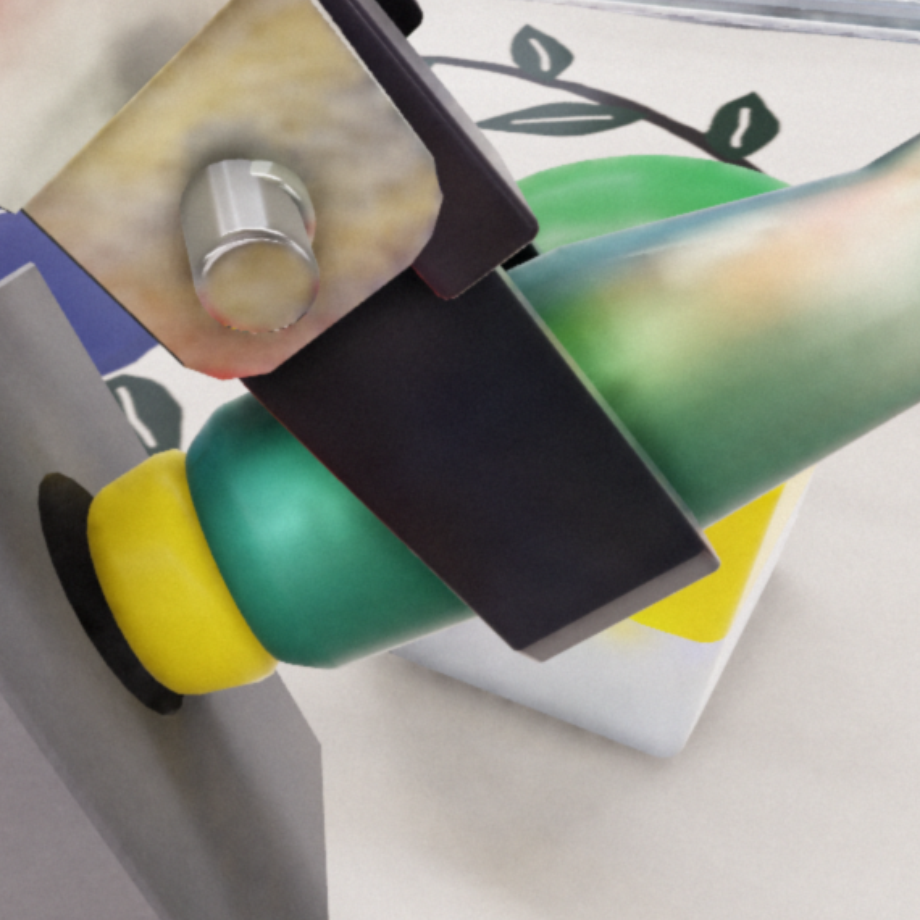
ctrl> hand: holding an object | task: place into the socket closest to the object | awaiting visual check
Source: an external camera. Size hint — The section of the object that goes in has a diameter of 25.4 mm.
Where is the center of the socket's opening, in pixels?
(115, 593)

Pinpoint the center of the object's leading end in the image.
(133, 600)

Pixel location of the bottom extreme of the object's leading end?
(178, 698)

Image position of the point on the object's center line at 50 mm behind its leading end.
(611, 381)

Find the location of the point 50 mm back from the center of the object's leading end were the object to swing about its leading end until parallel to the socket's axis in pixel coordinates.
(602, 356)

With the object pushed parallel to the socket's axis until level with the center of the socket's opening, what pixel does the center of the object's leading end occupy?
(124, 604)

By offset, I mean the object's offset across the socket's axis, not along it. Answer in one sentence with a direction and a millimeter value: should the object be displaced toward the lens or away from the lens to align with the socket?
It should be displaced 1.0 mm toward the lens.

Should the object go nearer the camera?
Yes

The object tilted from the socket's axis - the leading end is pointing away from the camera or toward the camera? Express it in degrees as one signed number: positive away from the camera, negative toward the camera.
-1

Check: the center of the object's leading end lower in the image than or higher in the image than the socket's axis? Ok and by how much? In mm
lower, 1.5 mm

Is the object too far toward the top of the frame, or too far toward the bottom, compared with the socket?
Too far toward the bottom

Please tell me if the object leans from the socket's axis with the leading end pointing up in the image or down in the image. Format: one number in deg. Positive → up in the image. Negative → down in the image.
3

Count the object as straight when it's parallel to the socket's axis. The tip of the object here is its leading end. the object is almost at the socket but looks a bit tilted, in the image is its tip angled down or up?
its tip is angled up.
